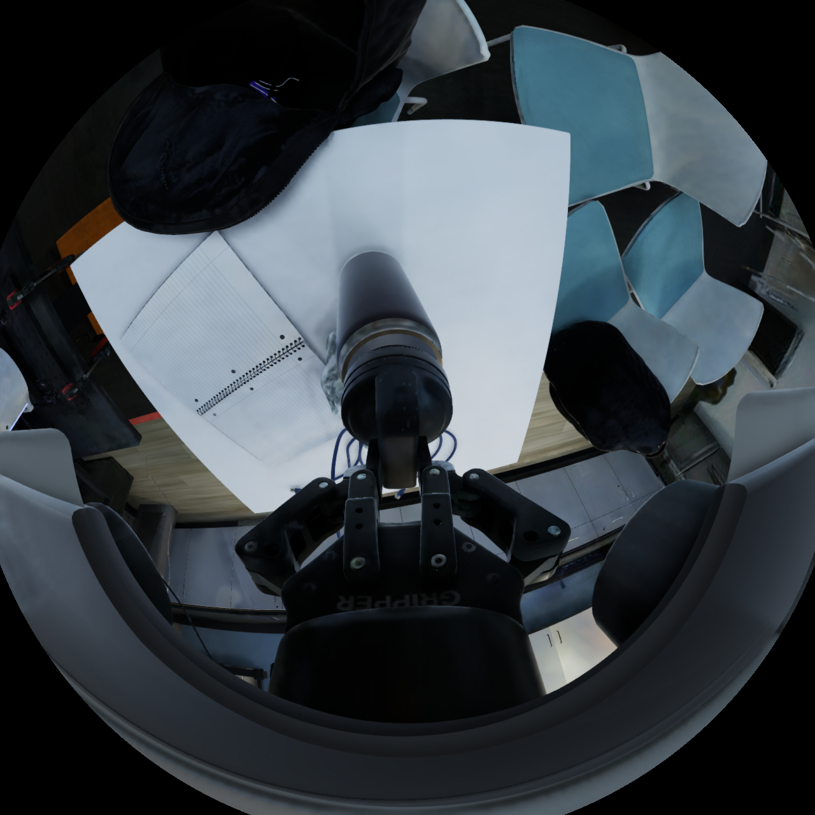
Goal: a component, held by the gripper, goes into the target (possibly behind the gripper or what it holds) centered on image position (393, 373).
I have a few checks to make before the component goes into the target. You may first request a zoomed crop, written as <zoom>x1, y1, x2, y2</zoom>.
<zoom>300, 290, 530, 520</zoom>
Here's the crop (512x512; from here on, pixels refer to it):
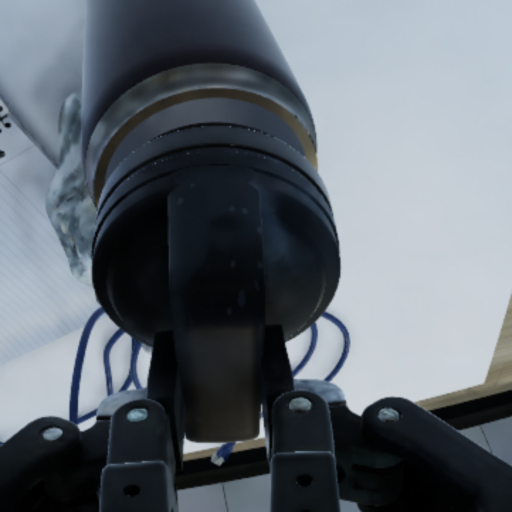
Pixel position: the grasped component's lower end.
[213, 208]
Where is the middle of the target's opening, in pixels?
[207, 186]
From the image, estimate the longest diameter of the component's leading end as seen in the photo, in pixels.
203 px
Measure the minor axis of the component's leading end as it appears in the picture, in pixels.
157 px
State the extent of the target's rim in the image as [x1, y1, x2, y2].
[104, 97, 307, 259]
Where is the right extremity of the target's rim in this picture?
[307, 163]
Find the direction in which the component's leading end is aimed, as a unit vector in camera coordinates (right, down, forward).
[-0.05, -0.70, 0.72]
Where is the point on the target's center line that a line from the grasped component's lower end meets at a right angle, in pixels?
[210, 197]
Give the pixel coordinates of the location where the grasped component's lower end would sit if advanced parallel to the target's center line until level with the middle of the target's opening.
[211, 197]
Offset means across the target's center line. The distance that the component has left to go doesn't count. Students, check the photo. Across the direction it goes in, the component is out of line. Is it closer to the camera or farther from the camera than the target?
Farther
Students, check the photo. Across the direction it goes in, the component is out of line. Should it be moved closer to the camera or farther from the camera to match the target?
Closer
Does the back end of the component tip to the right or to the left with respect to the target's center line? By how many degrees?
left, 7 degrees
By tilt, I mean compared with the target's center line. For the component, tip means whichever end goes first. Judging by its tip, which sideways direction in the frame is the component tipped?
Right
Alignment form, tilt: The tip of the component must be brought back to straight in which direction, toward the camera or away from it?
The tip must be brought back 2° toward the camera.
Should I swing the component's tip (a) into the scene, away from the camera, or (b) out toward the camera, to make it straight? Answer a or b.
b
